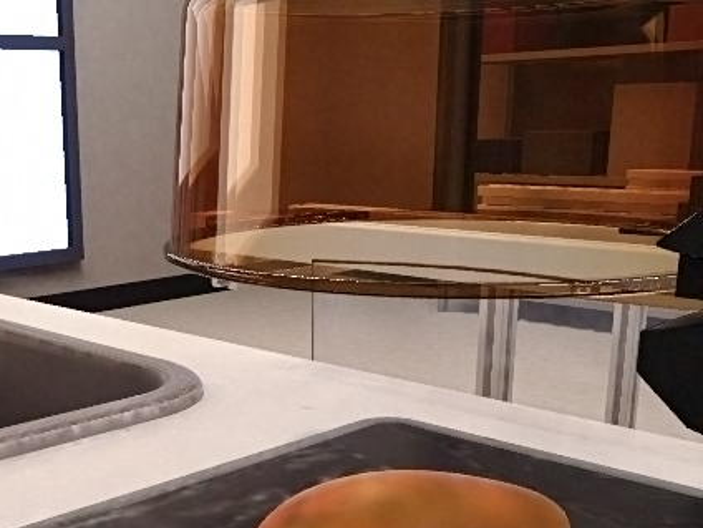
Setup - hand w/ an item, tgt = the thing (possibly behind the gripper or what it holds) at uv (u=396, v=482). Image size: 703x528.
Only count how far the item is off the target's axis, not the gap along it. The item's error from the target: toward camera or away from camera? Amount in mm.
Away from camera, 5 mm.
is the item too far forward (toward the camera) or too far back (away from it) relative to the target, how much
too far back, 5 mm
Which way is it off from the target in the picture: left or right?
Right
